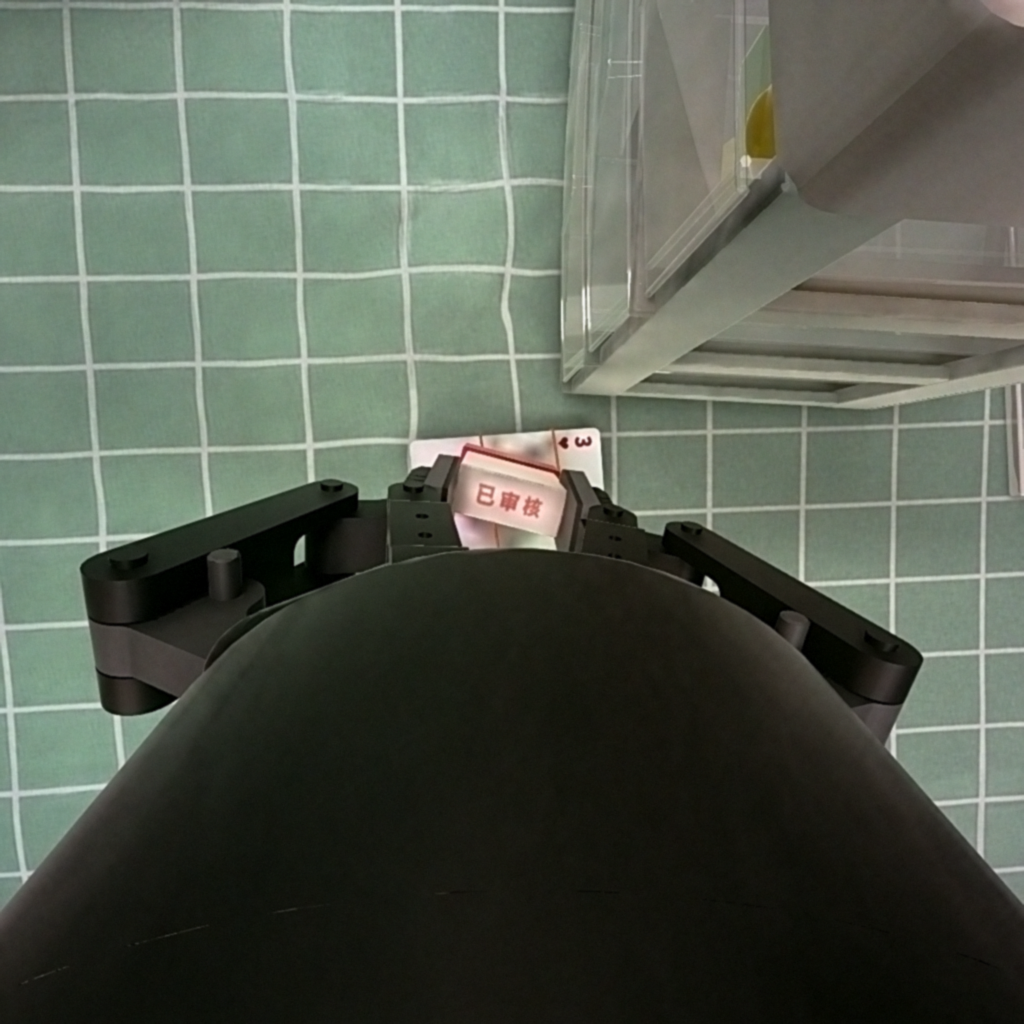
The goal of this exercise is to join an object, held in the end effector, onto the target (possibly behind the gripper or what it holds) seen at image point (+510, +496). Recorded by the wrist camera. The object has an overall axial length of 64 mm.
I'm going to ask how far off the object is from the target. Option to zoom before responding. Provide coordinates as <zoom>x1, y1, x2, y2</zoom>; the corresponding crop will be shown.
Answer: <zoom>280, 250, 710, 680</zoom>
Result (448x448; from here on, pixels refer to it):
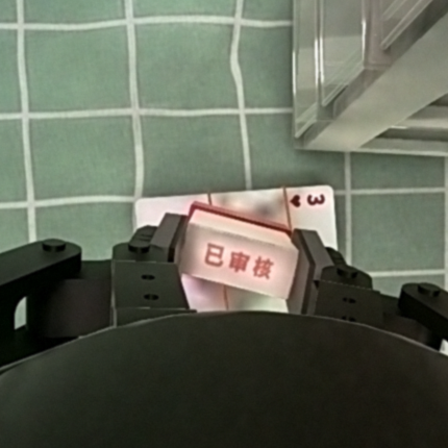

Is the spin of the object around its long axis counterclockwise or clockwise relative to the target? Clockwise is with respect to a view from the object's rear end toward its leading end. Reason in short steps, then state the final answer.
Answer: Across its leading end, its midline runs from [188, 222] to [280, 246]
Matched to the target, that would run from [187, 238] to [281, 230]
So it's rolled about 19° clockwise
So: Clockwise

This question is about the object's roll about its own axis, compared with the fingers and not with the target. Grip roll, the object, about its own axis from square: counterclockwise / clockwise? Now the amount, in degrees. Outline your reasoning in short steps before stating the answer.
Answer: Across its leading end, its midline runs from [188, 222] to [280, 246]
Square in the fingers, that would run from [187, 228] to [281, 239]
So it's rolled about 8° clockwise
So: 8° clockwise

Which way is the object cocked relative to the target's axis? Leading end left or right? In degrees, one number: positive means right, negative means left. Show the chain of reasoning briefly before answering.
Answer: Leading end at [234, 234]
50 mm back along its center line: [237, 254]
If it were straight, that would be at [241, 233]
The difference has a component of 3.4 px left
At about 3.25 px/mm, that's 3.4 / 3.25 = 1.0 mm
Its rear end leans asin(1.0 / 50) = 1° that way, so its leading end points right
So: +1

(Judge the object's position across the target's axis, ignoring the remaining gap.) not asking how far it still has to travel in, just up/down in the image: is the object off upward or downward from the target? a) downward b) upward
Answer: b

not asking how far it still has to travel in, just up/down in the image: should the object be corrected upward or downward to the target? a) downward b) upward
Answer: a

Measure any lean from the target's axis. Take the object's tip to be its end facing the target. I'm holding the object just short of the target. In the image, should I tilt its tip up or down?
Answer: Down

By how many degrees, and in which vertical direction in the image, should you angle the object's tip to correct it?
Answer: 7° down

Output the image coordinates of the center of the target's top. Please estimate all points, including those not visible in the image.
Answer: [239, 257]

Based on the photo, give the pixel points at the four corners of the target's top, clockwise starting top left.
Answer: [133, 197], [333, 181], [342, 315], [146, 333]

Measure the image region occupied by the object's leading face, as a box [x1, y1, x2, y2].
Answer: [183, 200, 286, 267]

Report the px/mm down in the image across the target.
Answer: 2.3

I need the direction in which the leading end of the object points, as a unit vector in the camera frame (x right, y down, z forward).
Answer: [-0.03, -0.19, 0.98]

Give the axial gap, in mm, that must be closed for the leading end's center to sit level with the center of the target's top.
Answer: Unclear from nearly end-on: about 8 to 33 mm. A side view would help.

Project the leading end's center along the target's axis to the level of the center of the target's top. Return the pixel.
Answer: [232, 234]

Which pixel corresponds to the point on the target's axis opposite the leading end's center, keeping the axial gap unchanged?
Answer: [242, 258]
